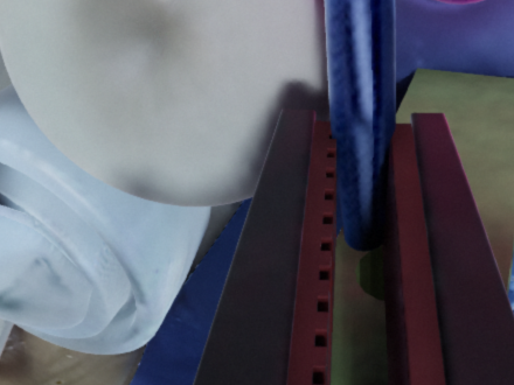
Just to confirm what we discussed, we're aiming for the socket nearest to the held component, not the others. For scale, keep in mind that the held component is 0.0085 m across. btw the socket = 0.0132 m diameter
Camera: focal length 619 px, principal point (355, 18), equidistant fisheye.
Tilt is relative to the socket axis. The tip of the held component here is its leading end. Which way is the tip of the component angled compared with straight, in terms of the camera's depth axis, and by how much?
Toward the camera, 2.8°
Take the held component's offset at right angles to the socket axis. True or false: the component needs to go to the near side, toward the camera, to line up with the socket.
False
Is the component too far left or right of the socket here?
left
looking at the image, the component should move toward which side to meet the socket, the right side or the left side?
the right side
